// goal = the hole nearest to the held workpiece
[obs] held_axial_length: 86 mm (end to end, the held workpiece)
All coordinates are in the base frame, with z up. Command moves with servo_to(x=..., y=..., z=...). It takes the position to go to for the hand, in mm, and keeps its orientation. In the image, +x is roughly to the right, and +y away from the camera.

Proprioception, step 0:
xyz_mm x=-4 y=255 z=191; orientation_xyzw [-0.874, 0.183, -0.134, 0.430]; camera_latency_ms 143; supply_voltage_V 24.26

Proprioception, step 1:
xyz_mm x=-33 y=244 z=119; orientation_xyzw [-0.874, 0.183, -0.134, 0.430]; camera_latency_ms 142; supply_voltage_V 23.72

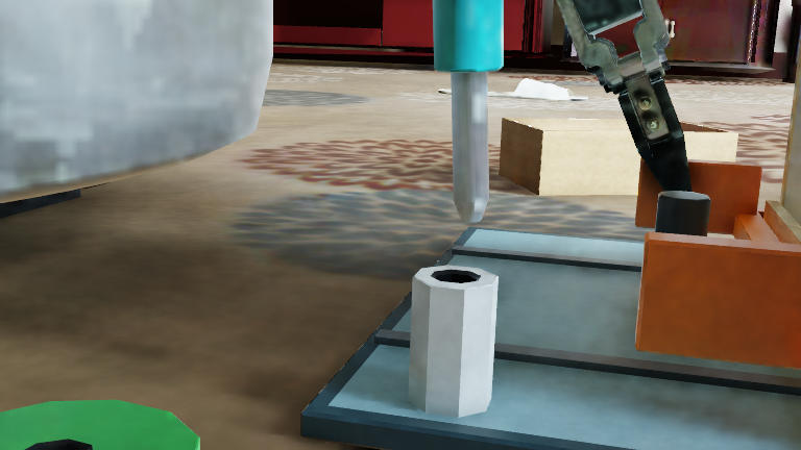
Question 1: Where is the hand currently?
x=-33 y=244 z=119

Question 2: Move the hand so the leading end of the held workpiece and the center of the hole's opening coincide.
servo_to(x=-37, y=243, z=104)

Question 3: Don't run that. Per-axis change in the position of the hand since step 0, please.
x=-29 y=-11 z=-72

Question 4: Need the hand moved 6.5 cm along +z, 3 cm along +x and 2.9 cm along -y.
servo_to(x=-3, y=215, z=184)
